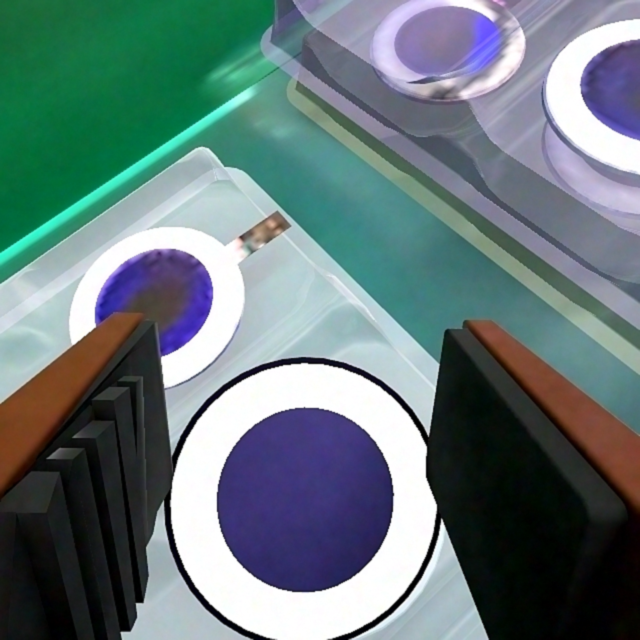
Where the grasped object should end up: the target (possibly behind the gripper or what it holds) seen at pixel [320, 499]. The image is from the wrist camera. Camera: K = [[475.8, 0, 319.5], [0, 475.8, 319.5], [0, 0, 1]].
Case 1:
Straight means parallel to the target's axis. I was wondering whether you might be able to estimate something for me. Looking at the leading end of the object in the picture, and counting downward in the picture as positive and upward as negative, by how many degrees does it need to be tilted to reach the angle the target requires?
+14°
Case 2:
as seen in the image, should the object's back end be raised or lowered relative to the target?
it should be raised.
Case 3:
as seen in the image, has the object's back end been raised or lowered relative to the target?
it's been lowered.
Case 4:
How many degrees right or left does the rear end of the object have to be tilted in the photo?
10° left.
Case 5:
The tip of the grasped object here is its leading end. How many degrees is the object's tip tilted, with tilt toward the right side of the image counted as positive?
-10°
